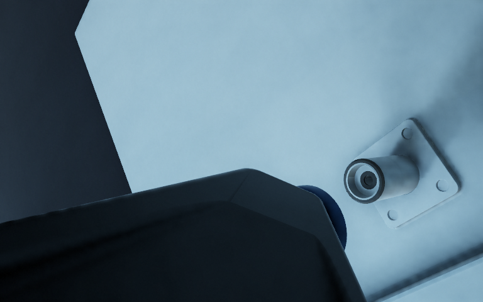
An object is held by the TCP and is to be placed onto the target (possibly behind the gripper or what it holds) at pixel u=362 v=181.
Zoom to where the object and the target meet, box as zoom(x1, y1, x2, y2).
zoom(283, 102, 483, 302)
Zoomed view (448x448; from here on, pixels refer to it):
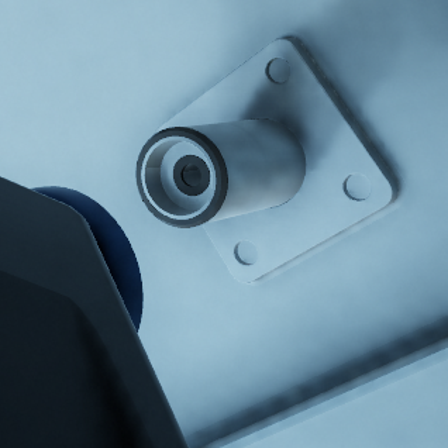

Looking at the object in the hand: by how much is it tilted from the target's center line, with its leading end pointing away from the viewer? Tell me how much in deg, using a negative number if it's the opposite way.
+1

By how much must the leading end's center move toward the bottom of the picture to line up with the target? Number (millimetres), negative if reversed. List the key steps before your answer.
Leading end at (62, 282), target at (177, 177)
Gap along the axis ≈ 16.4 mm
Pushed straight on, it lands at (182, 249)
Its miss has a component of 70.7 px toward the bottom of the picture
Scale that way ≈ 12.31 px/mm
Offset = 70.7 / 12.31 = 5.7 mm
So: -5.7

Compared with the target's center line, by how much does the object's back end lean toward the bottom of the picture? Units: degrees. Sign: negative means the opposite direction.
-1

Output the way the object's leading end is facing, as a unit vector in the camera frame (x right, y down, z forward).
[0.71, -0.03, 0.70]

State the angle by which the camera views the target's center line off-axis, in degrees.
31

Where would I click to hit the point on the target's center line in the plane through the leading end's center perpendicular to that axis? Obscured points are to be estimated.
(55, 199)

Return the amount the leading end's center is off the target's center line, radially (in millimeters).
5.9
